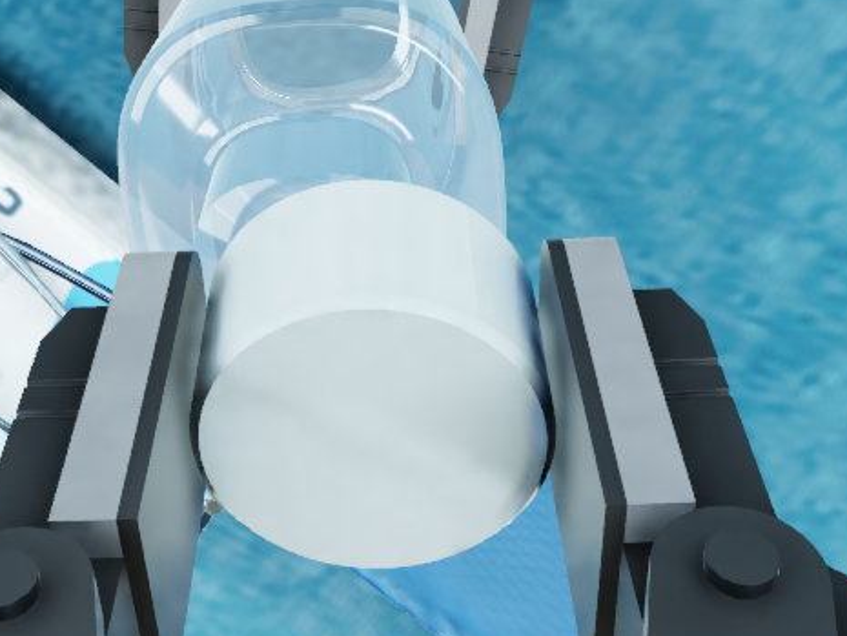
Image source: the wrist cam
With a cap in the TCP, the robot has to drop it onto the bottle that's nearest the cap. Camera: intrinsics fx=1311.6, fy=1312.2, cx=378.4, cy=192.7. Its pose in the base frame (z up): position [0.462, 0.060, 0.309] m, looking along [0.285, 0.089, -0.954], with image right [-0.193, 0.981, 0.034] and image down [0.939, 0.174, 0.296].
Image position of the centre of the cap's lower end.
(372, 320)
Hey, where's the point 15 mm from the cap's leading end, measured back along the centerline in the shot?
(372, 423)
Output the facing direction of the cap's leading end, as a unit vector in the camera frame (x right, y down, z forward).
[0.00, -0.56, 0.83]
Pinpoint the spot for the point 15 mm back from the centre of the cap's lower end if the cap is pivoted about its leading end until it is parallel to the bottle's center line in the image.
(377, 383)
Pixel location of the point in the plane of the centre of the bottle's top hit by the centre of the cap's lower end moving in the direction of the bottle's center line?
(370, 292)
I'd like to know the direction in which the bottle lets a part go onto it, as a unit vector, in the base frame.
[0.00, 0.00, -1.00]
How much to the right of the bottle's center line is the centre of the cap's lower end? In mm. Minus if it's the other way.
6.3
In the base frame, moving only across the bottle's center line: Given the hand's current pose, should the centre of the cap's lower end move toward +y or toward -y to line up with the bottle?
-y
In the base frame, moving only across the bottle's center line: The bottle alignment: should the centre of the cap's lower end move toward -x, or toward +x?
+x
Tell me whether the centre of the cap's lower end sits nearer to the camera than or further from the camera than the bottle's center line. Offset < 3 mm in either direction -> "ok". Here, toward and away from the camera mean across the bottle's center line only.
ok
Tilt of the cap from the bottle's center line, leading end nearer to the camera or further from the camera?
Nearer
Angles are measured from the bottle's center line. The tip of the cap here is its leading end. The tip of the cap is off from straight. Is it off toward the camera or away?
toward
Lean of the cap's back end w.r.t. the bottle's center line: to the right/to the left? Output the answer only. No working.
Left
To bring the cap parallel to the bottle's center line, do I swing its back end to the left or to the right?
Right
